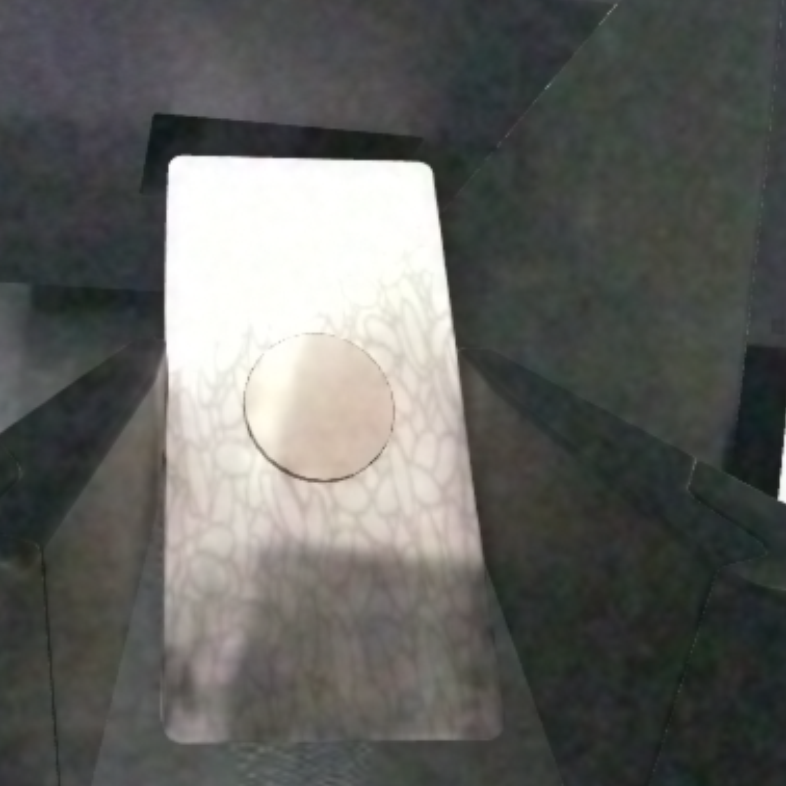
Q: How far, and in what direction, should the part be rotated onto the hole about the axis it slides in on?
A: 5 degrees clockwise

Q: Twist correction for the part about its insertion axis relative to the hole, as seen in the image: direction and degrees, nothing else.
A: clockwise 5°

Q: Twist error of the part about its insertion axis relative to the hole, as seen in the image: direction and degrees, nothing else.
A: counterclockwise 5°

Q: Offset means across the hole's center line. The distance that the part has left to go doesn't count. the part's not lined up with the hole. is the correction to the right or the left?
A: to the left

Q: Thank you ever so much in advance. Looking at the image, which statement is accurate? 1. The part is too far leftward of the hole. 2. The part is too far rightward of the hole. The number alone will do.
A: 2

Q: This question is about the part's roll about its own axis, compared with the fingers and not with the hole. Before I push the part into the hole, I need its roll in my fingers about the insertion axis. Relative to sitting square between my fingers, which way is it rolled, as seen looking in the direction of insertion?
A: Clockwise

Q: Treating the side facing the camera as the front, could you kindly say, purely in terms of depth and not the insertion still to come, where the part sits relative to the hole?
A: Behind it
